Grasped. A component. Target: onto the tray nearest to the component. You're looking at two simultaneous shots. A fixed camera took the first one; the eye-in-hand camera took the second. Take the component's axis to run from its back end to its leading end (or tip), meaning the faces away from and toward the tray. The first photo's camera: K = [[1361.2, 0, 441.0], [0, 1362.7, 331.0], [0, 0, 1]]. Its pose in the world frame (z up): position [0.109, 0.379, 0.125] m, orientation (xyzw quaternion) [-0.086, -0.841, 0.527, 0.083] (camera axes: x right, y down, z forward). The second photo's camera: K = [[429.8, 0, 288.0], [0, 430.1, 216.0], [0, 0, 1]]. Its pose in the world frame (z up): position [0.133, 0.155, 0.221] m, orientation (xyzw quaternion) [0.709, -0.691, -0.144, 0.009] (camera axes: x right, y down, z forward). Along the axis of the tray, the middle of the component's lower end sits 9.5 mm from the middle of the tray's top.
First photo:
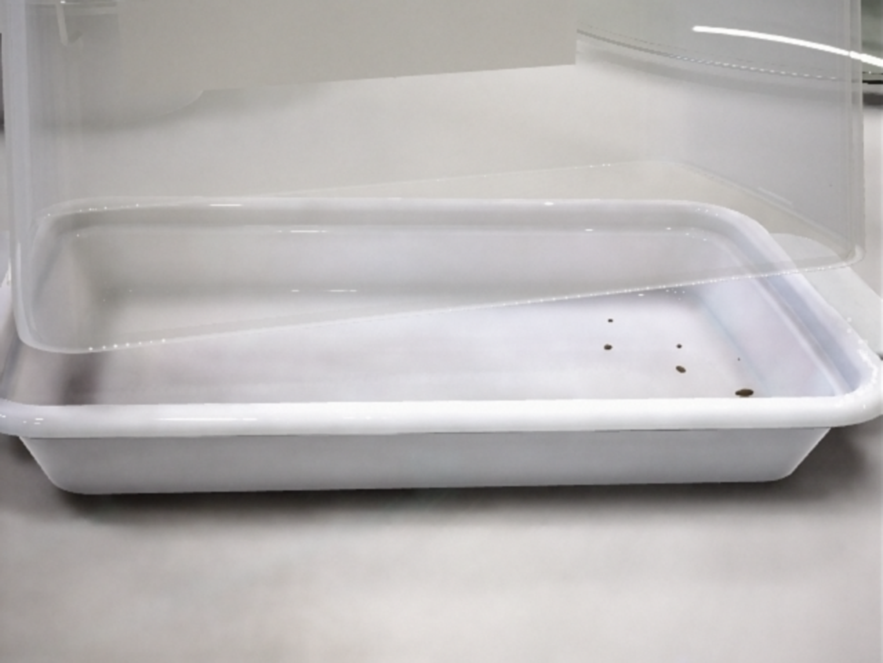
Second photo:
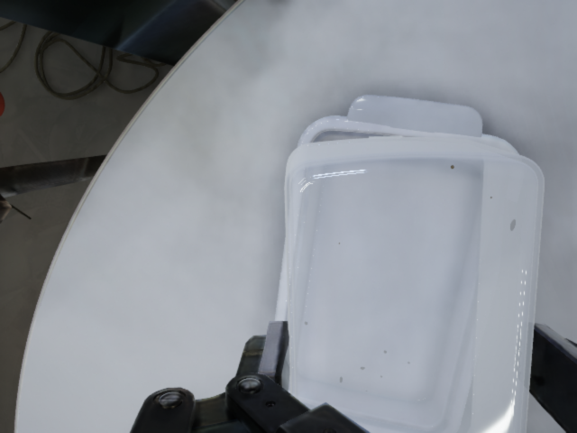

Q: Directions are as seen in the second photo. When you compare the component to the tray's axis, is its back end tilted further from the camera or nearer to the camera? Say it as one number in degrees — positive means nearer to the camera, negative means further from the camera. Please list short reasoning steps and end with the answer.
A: If it were straight, the component would be seen about 23° from end-on
It's seen about 22° from end-on
Its back end leans 23 - 22 = 1° nearer to the camera, so its leading end points further from the camera
So: 1

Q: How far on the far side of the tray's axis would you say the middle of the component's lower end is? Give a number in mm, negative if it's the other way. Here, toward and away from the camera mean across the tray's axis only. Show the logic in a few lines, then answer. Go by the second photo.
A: The second photo: leading end at (383, 299), tray at (381, 292)
The first photo: leading end at (420, 238), tray at (421, 286)
Let g be the gap along the axis, d the offset away from the second photo's camera, and s the offset to the right in the second photo
s ≈ 0.8 mm
In the second photo it looks 3.4 mm out along the axis: 0.37 g + 0.93 d = 3.4
In the first photo it looks 9.0 mm out along the axis: 0.92 g + 0.13 d + 0.38 s = 9.0
Solving: g = 9.5 mm, d = -0.1 mm
So: -0.1

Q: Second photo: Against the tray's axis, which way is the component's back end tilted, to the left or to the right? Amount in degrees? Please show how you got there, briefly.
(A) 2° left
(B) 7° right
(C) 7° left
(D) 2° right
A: Leading end at (383, 299)
50 mm back along its center line: (403, 351)
If it were straight, that would be at (386, 356)
The difference has a component of 17.1 px to the right
At about 2.95 px/mm, that's 17.1 / 2.95 = 5.8 mm
Its back end leans asin(5.8 / 50) = 7° that way, so its leading end points to the left
So: B

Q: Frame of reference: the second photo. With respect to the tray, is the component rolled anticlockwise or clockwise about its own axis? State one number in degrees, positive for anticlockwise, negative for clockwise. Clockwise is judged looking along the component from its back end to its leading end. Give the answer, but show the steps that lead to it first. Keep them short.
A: Across its leading end, its midline runs from (289, 299) to (480, 300)
Matched to the tray, that would run from (290, 285) to (478, 314)
So it's rolled about 9° anticlockwise
So: 9
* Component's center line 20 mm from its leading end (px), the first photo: (417, 132)
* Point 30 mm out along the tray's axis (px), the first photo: (427, 134)
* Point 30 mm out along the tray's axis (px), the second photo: (382, 319)
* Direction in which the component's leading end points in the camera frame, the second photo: [0.08, -0.17, 0.98]
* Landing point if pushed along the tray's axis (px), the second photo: (382, 292)
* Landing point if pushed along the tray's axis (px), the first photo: (418, 284)

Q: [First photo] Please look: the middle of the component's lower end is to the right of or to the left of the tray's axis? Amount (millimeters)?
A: 0.4 mm left
